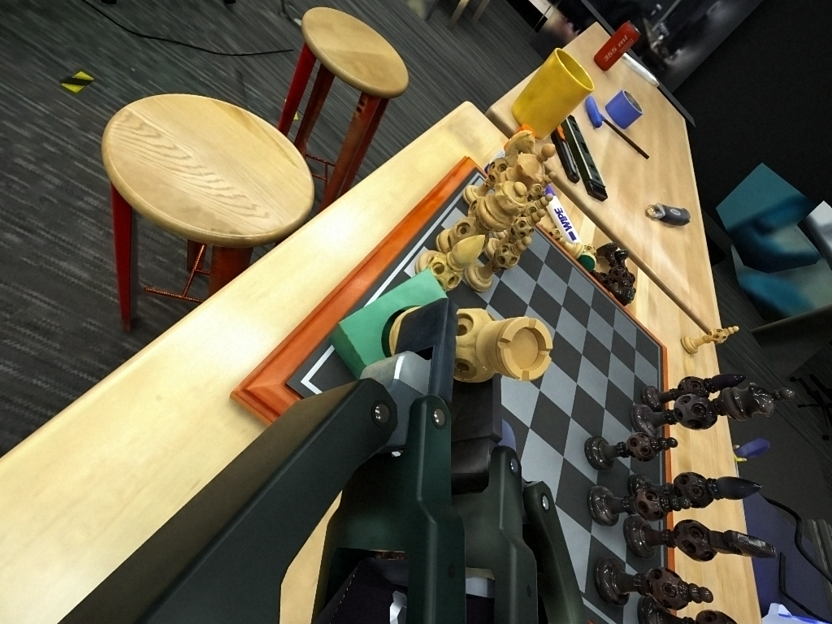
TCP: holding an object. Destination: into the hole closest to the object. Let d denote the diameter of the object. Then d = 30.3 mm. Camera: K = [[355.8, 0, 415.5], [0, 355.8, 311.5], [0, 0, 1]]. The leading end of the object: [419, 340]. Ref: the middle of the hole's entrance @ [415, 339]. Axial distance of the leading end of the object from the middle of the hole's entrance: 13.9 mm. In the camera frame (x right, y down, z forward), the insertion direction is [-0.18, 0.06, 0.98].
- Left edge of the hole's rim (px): [380, 339]
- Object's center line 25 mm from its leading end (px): [443, 341]
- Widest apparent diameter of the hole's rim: 69 px
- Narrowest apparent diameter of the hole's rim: 67 px
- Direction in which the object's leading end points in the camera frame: [-0.38, 0.05, 0.92]
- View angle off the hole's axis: 10.5 degrees
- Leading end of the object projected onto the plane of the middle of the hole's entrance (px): [413, 339]
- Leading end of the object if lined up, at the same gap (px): [421, 340]
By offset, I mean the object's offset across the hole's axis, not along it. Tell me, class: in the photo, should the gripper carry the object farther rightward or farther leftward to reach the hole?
It should carry it farther rightward.
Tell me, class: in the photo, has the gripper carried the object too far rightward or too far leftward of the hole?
It has carried it too far leftward.
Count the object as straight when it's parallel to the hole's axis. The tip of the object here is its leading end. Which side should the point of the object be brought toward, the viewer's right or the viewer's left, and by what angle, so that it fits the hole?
The viewer's right, 11.7°
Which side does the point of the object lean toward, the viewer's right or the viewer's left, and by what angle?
The viewer's left, 11.7°
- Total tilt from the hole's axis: 11.7 degrees
